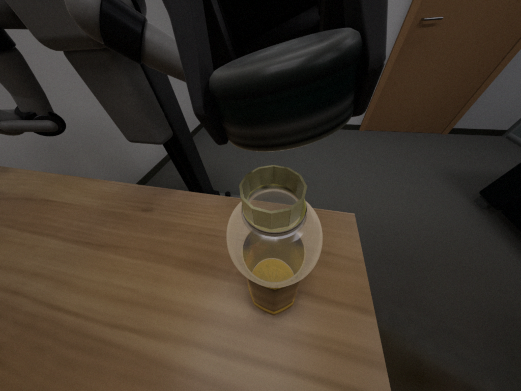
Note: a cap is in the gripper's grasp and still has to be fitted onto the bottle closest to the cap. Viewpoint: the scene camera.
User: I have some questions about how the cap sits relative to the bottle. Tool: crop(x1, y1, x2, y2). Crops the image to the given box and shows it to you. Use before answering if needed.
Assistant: crop(140, 0, 430, 290)
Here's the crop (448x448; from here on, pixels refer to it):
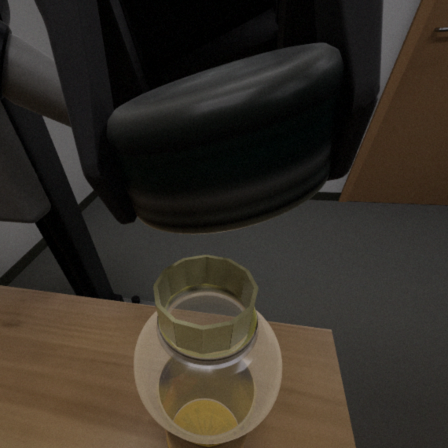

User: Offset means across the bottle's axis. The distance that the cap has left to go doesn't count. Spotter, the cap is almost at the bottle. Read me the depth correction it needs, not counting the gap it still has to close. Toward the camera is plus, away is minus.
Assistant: -2.6 mm

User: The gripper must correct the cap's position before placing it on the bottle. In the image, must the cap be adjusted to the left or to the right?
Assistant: To the left

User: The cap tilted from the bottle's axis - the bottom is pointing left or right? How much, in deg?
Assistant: right, 10.4 degrees

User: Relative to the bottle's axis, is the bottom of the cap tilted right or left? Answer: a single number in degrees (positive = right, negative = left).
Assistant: +10.4

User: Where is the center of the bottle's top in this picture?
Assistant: [204, 286]

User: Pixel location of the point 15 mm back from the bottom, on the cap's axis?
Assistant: [212, 99]

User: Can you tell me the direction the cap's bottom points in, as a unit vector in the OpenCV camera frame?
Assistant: [0.24, 0.67, 0.70]

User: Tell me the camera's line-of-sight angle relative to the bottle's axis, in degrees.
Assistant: 45.6 degrees

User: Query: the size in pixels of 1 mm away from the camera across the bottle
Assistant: 2.0

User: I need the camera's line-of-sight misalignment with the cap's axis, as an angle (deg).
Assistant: 68.7 degrees

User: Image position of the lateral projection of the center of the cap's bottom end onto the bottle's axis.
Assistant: [204, 178]

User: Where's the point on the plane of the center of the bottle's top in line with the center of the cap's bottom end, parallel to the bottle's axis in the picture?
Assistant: [217, 292]
